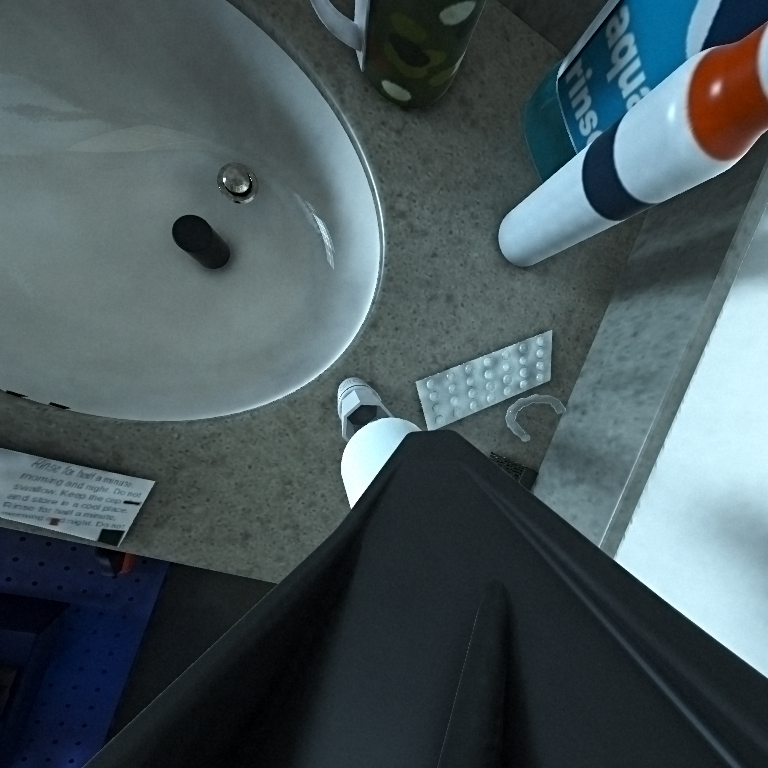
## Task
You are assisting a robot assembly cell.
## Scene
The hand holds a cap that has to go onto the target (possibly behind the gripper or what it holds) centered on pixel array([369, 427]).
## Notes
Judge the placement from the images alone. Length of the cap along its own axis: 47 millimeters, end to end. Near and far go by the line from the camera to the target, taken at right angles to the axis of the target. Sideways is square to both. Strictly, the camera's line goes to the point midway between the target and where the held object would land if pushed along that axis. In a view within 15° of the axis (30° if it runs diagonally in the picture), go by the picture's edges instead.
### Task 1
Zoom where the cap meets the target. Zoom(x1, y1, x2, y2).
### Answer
zoom(280, 350, 460, 530)
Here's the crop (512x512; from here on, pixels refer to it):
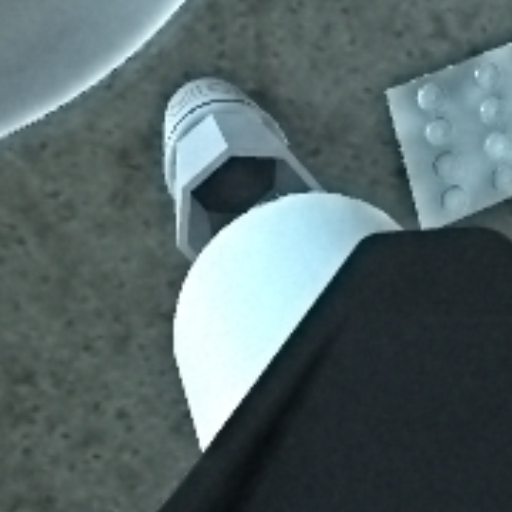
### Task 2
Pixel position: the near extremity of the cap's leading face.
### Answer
[252, 202]
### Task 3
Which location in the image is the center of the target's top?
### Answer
[253, 219]
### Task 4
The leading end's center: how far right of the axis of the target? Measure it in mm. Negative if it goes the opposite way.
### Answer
1
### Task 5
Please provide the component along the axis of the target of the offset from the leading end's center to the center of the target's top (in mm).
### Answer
30
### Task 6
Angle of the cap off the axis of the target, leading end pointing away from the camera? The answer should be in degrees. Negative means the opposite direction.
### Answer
-12
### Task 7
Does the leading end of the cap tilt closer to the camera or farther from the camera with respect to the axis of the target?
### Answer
Closer
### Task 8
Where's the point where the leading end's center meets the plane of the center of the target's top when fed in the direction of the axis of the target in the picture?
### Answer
[263, 232]
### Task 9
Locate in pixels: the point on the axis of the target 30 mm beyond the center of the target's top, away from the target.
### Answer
[283, 287]
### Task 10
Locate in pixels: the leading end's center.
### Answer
[297, 305]
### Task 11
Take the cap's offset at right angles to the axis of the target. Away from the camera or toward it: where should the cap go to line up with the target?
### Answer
Toward it
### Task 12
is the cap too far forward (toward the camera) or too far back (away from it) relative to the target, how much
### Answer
too far back, 3 mm
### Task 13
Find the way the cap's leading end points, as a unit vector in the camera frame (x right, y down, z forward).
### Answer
[-0.32, -0.25, 0.92]
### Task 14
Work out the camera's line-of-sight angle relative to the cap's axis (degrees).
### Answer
36
